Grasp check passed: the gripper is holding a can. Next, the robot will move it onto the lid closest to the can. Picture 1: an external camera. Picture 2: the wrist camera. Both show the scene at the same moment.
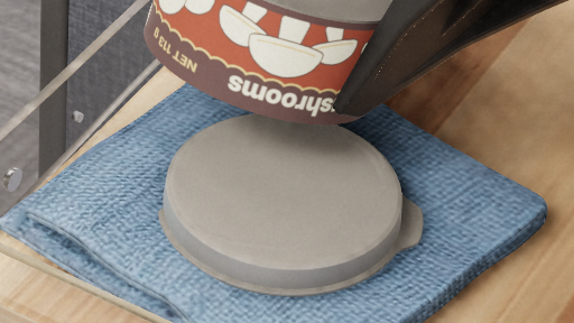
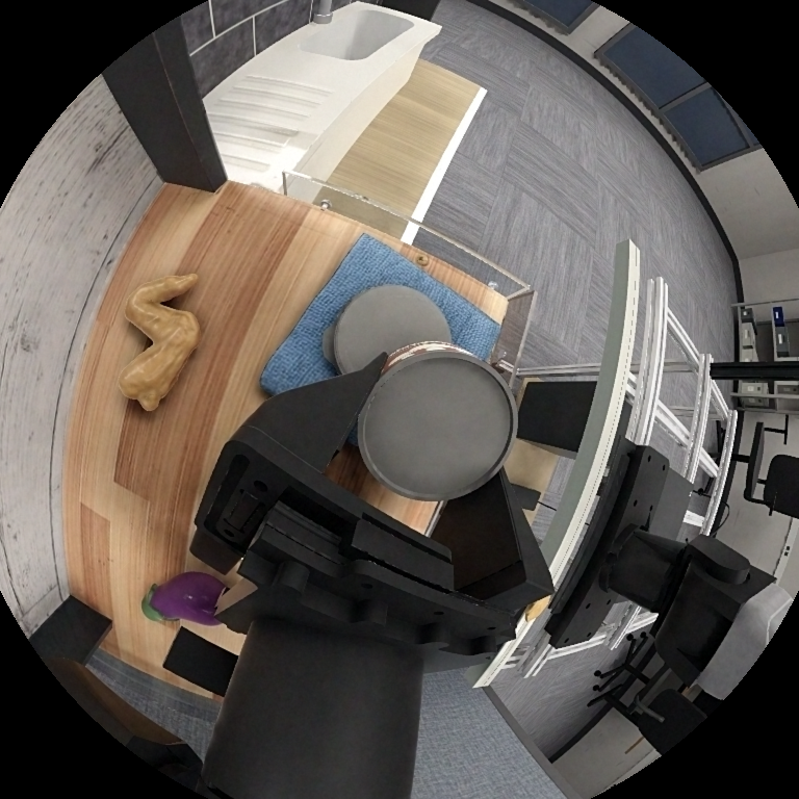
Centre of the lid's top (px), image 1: (284, 185)
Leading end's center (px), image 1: (259, 64)
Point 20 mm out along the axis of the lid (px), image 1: (291, 127)
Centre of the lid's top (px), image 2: (397, 342)
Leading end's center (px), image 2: (429, 408)
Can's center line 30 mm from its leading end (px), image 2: (441, 434)
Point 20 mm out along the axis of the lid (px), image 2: (408, 335)
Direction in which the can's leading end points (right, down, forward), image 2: [-0.06, -0.31, 0.95]
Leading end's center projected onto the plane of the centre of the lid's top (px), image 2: (420, 406)
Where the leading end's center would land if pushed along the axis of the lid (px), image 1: (255, 101)
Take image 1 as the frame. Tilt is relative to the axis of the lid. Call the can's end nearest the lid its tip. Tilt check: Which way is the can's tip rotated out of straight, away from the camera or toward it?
The tip is rotated 15° toward the camera.
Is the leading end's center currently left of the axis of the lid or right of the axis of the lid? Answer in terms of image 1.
Left
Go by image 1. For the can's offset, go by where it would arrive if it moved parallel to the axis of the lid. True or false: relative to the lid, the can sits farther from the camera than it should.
True
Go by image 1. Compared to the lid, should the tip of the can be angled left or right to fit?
Right.
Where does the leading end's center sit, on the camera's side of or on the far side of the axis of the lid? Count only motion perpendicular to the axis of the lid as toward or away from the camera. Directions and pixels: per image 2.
Far side
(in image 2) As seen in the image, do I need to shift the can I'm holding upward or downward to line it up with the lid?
upward
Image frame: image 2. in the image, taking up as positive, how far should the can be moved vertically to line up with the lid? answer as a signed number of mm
+35 mm
